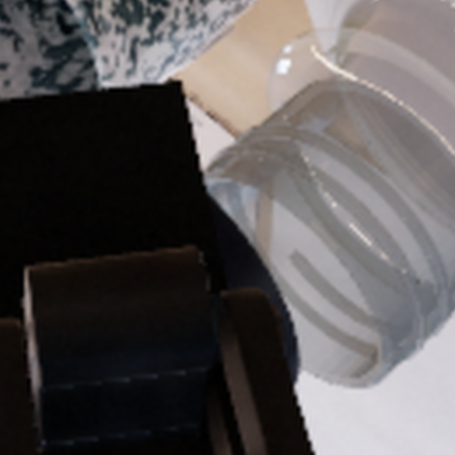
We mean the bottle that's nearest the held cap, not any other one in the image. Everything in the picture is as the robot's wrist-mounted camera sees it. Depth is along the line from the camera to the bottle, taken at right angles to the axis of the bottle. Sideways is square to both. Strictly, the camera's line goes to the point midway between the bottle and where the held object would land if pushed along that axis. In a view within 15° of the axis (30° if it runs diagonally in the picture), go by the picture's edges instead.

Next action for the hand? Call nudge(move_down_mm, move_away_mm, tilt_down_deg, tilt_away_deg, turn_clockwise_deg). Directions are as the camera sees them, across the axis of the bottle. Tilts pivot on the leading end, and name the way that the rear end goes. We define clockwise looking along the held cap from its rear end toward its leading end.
nudge(7.6, -2.8, 0, 0, 0)

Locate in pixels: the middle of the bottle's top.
(280, 284)

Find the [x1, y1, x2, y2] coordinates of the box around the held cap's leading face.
[61, 121, 303, 397]

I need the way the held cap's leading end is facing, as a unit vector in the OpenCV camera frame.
[0.72, -0.59, 0.37]

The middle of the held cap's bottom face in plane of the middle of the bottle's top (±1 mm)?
No

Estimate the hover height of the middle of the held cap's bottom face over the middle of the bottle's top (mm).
5.1 mm

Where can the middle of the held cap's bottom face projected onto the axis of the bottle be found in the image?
(241, 319)

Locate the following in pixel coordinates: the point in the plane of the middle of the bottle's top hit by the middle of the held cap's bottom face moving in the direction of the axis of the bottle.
(215, 230)
